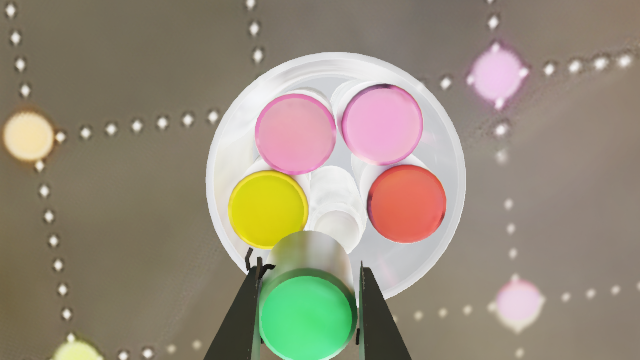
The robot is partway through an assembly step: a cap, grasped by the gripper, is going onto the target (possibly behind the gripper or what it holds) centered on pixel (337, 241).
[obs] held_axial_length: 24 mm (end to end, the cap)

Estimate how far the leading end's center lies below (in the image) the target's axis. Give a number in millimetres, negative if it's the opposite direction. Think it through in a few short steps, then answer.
Leading end at (308, 272), target at (337, 241)
Gap along the axis ≈ 18.9 mm
Pushed straight on, it lands at (308, 248)
Its miss has a component of 7.0 px toward the bottom of the picture
Scale that way ≈ 4.57 px/mm
Offset = 7.0 / 4.57 = 1.5 mm
=> 1.5

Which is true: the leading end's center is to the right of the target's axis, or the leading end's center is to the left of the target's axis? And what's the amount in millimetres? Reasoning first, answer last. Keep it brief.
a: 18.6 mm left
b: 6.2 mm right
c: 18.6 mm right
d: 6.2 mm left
Leading end at (308, 272), target at (337, 241)
Gap along the axis ≈ 18.9 mm
Pushed straight on, it lands at (308, 248)
Its miss has a component of 29.1 px left
Scale that way ≈ 4.68 px/mm
Offset = 29.1 / 4.68 = 6.2 mm
=> d

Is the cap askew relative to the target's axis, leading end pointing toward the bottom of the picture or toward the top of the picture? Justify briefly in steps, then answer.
Leading end at (308, 272)
20 mm back along its center line: (306, 311)
If it were straight, that would be at (307, 304)
The difference has a component of 6.7 px toward the bottom of the picture
At about 5.92 px/mm, that's 6.7 / 5.92 = 1.1 mm
Its back end leans asin(1.1 / 20) = 3° that way, so its leading end points toward the top of the picture
=> Up
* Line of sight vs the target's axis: 13°
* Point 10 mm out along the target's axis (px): (339, 252)
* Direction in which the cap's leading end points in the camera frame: [-0.01, -0.20, 0.98]
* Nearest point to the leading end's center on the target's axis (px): (340, 264)
